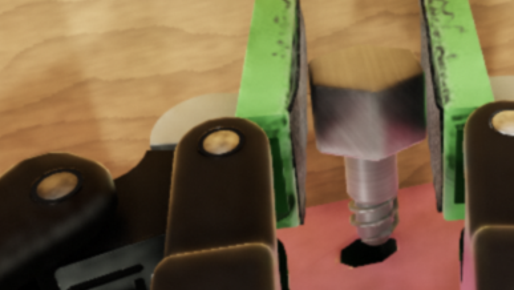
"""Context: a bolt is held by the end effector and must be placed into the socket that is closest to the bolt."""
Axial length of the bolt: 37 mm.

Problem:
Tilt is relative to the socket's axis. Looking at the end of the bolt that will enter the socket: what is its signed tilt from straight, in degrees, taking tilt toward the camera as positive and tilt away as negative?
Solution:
-7°
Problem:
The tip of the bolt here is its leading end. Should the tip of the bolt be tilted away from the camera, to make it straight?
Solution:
No
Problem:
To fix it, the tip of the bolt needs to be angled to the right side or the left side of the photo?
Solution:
It needs to be angled to the right side.
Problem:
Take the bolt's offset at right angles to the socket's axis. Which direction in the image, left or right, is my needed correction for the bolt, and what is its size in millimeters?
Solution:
Left, 1.9 mm
